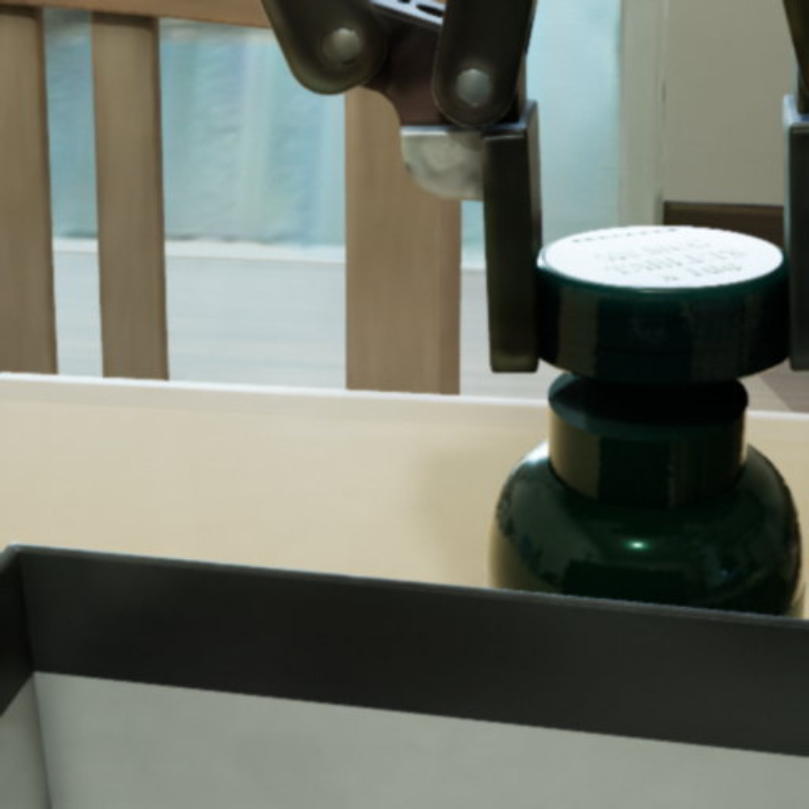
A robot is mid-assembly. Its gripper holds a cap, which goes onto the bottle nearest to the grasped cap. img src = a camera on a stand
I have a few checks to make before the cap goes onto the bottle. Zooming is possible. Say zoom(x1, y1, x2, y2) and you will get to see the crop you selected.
zoom(420, 140, 780, 500)
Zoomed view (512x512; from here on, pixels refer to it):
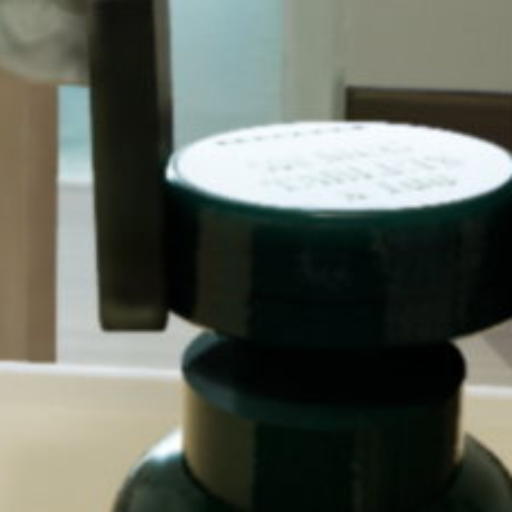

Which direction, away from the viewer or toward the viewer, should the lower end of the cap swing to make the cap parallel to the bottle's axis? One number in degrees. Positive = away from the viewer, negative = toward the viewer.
7.4

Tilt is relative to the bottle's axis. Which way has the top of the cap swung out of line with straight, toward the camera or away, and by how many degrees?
Away from the camera, 7.4°

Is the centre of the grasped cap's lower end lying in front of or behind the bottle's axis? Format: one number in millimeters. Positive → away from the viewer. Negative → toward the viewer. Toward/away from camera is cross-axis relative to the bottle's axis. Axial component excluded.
2.4

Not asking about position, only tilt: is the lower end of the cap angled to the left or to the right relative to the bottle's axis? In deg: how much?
Right, 0.2 degrees

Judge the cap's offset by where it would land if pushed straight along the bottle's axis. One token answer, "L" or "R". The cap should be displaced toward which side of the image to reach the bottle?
L
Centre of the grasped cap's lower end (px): (342, 293)
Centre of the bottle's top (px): (322, 364)
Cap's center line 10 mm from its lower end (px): (343, 203)
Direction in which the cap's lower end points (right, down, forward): [0.02, 0.95, 0.33]
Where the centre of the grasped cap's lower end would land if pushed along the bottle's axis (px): (340, 355)
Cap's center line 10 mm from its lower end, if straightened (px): (343, 207)
